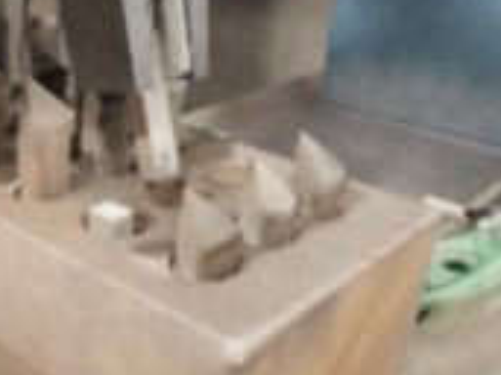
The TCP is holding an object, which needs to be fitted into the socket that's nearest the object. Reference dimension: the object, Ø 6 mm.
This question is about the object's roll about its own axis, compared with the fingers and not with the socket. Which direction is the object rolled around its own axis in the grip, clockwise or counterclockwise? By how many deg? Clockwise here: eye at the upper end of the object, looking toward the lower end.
Can't tell exactly from this view: probably between 43 degrees clockwise and 1 degree counterclockwise. I'd look again from closer, or from another side.

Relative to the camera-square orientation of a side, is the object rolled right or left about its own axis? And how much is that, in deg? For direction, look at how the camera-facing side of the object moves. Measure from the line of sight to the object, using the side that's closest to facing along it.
Hard to tell from this view: probably between 17 degrees right and 61 degrees right. A closer look or another angle would help.

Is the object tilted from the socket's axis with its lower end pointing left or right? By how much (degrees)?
right, 12 degrees

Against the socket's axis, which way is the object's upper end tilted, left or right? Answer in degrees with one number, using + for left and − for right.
12
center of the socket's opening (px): [178, 194]
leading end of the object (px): [162, 177]
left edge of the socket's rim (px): [146, 193]
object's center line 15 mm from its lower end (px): [148, 98]
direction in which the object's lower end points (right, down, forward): [0.18, 0.94, 0.28]
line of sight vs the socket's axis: 66 degrees
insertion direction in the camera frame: [-0.03, 0.87, 0.49]
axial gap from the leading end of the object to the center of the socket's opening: 3.6 mm
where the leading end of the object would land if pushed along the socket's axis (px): [161, 194]
